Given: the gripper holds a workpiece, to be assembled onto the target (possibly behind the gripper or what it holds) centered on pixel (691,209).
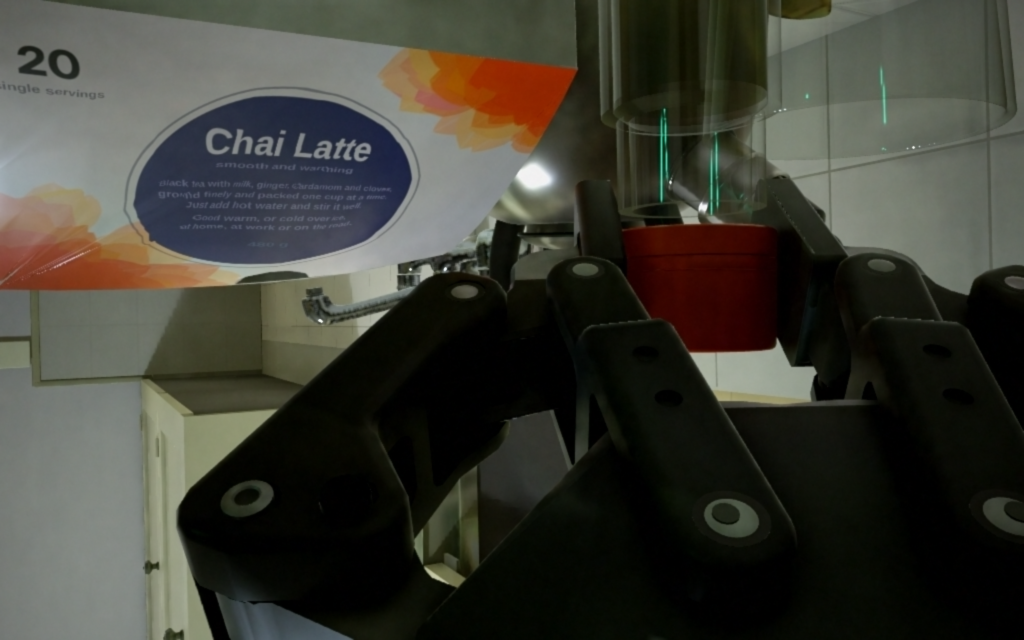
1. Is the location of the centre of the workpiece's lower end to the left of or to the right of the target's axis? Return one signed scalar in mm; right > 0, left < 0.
0

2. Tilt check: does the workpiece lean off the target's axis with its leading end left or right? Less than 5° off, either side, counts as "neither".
neither

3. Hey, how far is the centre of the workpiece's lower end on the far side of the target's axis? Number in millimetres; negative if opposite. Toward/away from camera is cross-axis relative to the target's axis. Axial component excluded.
11

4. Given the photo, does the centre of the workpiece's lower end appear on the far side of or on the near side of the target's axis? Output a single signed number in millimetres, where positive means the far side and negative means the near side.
11

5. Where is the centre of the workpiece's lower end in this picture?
[690, 232]

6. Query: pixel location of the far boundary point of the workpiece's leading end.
[690, 239]

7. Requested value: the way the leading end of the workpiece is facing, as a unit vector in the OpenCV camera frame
[-0.01, -1.00, -0.01]

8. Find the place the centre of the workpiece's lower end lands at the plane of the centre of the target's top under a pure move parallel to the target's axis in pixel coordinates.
[690, 216]

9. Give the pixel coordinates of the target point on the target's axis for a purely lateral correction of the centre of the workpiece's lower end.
[691, 226]
